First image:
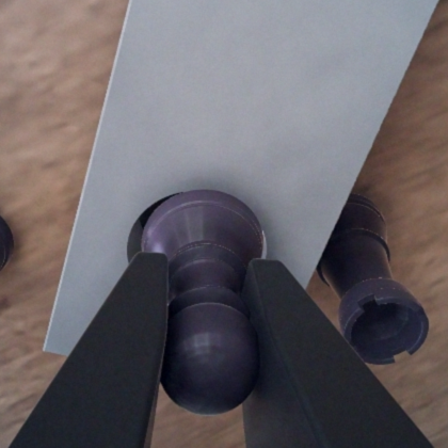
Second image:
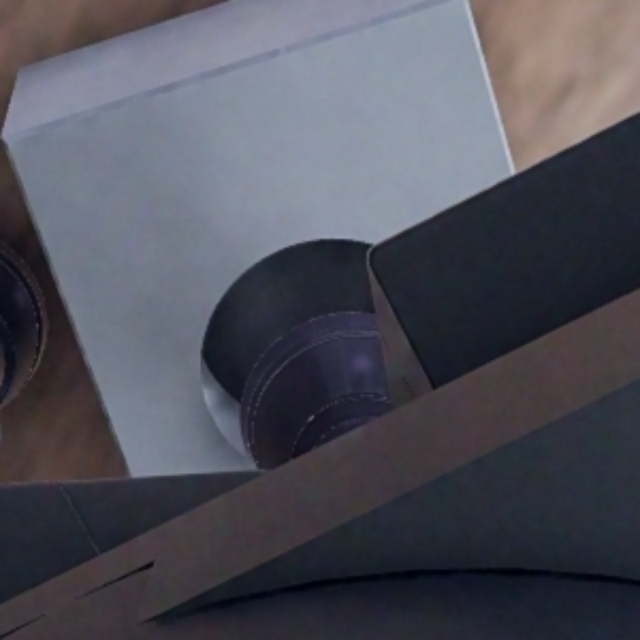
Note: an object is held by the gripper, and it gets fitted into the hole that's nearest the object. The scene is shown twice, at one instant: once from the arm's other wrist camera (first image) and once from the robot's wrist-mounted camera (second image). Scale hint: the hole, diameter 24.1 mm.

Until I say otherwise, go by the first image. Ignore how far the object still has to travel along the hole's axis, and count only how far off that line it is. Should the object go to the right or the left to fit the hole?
It should go to the left.
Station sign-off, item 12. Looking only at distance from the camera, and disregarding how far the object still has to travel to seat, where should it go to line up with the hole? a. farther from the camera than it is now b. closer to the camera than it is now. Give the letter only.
a
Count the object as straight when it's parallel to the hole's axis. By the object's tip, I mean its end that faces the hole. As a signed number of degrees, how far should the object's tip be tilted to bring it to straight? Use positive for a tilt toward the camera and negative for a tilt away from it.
+3°
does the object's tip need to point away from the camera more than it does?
no
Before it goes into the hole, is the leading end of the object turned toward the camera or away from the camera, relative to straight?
away
